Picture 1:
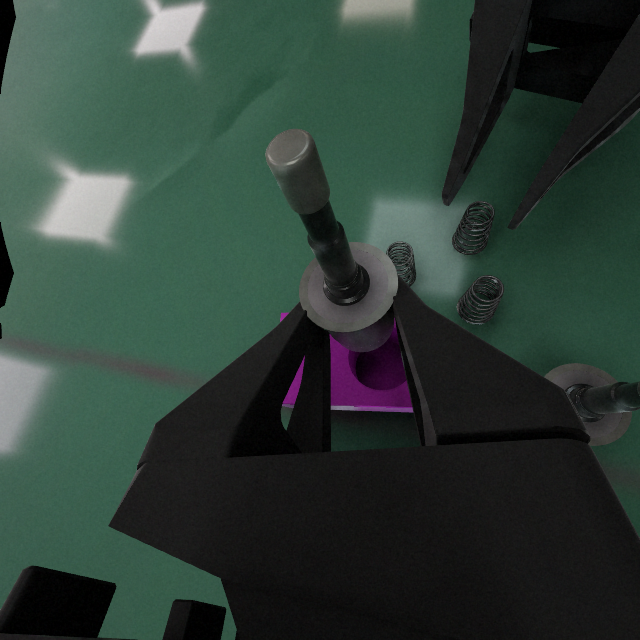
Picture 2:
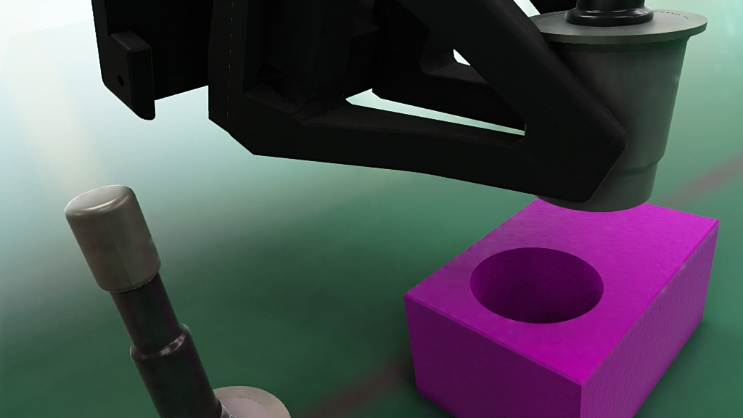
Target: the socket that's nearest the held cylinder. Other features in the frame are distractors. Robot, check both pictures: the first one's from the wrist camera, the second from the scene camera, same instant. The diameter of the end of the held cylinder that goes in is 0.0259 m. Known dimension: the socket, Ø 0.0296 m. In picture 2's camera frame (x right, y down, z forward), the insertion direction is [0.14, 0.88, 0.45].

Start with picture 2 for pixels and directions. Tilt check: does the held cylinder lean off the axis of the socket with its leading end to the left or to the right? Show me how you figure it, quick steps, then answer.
Leading end at (586, 185)
30 mm back along its center line: (605, 34)
If it were straight, that would be at (593, 36)
The difference has a component of 12.6 px to the right
At about 6.04 px/mm, that's 12.6 / 6.04 = 2.1 mm
Its top leans asin(2.1 / 30) = 4° that way, so its leading end points to the left
=> left
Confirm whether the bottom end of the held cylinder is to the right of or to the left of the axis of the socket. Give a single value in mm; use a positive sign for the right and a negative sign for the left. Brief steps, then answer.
Leading end at (586, 185), socket at (534, 281)
Gap along the axis ≈ 24.7 mm
Pushed straight in, it lands at (581, 281)
Its miss has a component of 47.0 px to the right
Scale that way ≈ 4.59 px/mm
Offset = 47.0 / 4.59 = 10.2 mm
=> 10.2
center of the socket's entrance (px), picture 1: (381, 356)
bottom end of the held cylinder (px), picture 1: (362, 322)
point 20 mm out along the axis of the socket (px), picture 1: (378, 346)
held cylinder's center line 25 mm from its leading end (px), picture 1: (351, 295)
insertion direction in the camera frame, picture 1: [0.22, 0.31, 0.92]
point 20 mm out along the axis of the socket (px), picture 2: (534, 206)
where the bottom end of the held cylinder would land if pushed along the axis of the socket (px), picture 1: (367, 338)
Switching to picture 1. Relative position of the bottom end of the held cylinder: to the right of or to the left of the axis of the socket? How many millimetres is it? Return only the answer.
5.5 mm left
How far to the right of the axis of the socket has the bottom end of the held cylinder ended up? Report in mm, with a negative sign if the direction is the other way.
-5.5
